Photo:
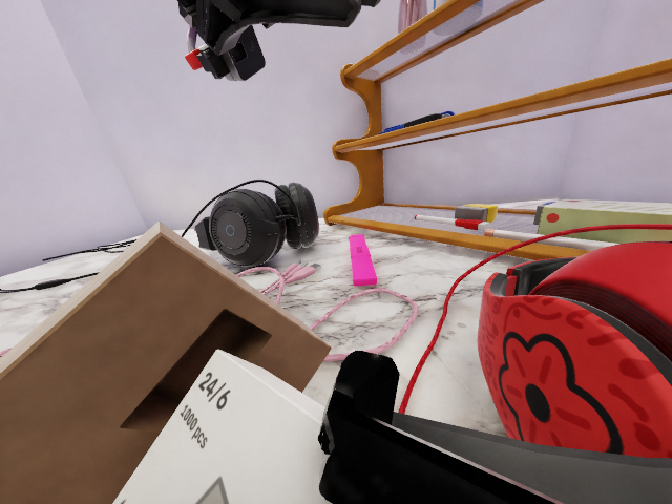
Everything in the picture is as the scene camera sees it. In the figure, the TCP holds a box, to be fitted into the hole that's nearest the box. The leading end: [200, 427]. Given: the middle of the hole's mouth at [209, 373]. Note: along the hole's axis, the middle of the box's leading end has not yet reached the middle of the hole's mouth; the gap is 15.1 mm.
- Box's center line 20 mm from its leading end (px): [244, 489]
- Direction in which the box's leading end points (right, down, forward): [-0.77, 0.00, 0.64]
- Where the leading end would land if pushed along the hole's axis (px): [192, 382]
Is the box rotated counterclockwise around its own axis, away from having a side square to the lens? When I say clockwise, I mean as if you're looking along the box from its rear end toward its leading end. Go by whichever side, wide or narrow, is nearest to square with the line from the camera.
Yes
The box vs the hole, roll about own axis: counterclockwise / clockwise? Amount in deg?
Clockwise, 1 deg
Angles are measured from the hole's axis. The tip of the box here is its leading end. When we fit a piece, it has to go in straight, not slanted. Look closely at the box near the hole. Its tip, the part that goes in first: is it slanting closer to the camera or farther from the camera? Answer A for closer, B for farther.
B
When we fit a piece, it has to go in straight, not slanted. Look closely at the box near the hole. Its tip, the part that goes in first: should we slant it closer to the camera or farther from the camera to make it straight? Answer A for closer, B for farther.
A
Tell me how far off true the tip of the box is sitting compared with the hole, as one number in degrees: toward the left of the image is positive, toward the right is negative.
12°
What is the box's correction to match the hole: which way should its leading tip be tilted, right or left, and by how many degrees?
Right, 12 degrees
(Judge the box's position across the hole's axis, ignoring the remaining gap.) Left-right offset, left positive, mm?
4 mm
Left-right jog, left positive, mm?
-4 mm
